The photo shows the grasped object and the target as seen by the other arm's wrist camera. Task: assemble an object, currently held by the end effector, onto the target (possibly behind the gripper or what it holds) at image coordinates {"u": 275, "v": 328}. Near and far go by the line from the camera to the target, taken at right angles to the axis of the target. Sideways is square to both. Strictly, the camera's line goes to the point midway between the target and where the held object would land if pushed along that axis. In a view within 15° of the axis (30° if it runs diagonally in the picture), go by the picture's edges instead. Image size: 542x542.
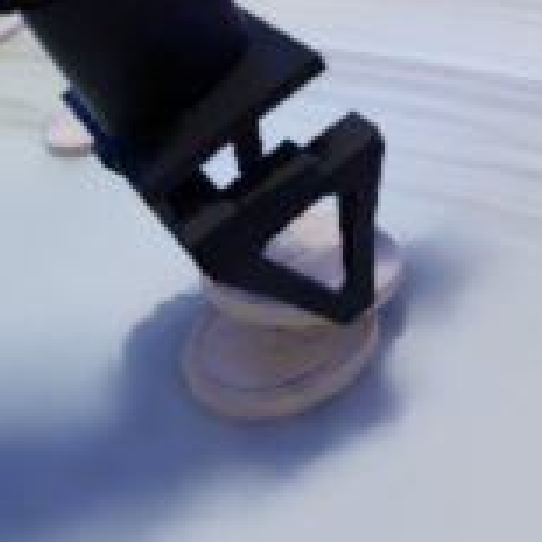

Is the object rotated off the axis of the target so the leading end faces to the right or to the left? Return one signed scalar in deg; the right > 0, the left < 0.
-14
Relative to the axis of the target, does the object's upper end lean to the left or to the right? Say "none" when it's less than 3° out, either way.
Right
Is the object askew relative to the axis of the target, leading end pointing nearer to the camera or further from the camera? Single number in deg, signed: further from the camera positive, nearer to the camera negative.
-6
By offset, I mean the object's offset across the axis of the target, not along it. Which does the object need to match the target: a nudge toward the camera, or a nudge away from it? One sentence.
It needs a nudge toward the camera.
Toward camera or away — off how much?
13 mm away from the camera.
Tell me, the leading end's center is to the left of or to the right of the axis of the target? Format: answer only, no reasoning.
Right
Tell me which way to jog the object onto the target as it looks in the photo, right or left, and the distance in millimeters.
Left, 15 millimeters
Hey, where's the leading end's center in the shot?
(300, 274)
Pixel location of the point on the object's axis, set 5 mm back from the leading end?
(300, 263)
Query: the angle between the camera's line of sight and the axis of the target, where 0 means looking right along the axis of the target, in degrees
51
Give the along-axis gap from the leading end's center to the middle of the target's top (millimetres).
12
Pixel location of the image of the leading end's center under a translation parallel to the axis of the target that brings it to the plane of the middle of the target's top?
(306, 297)
